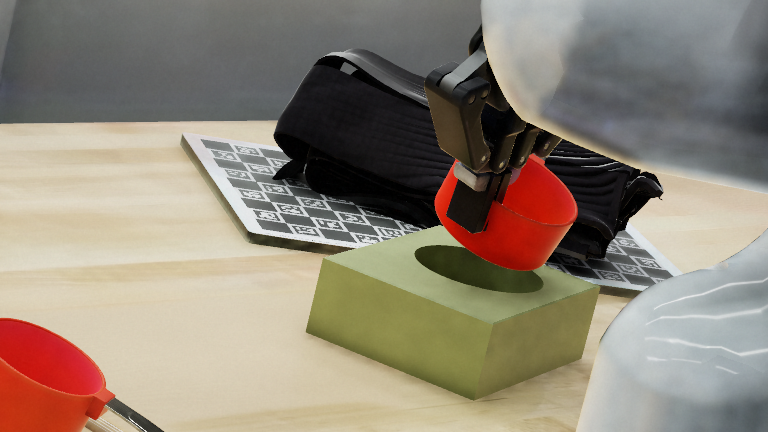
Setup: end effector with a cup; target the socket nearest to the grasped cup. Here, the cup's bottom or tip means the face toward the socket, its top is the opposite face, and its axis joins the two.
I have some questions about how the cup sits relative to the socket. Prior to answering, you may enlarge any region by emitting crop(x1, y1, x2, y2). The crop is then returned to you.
crop(330, 80, 600, 350)
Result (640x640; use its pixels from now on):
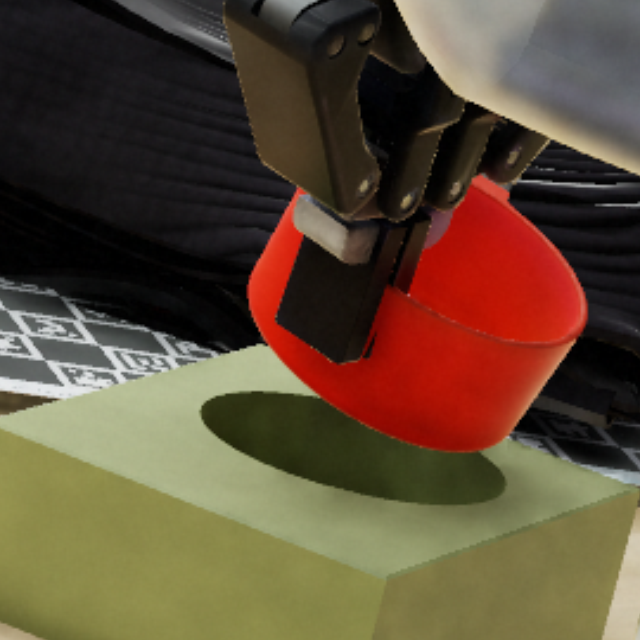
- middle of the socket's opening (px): (353, 447)
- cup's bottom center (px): (377, 359)
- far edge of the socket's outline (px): (363, 406)
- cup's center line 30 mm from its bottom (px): (438, 260)
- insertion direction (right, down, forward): [-0.23, 0.94, 0.26]
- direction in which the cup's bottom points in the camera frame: [-0.46, 0.76, 0.46]
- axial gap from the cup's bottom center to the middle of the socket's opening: 19.7 mm
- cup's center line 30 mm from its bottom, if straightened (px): (407, 237)
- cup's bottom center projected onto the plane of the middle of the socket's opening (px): (357, 438)

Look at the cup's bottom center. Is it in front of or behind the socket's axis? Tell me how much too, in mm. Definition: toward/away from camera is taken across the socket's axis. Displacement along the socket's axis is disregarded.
behind, 8.3 mm

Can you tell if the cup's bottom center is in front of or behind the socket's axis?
behind

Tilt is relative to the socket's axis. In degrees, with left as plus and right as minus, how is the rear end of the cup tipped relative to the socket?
-15.7°

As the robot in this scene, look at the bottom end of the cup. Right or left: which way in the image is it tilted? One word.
left

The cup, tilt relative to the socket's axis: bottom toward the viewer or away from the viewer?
away

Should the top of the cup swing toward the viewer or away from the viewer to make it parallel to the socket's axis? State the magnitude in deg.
away, 12.3°
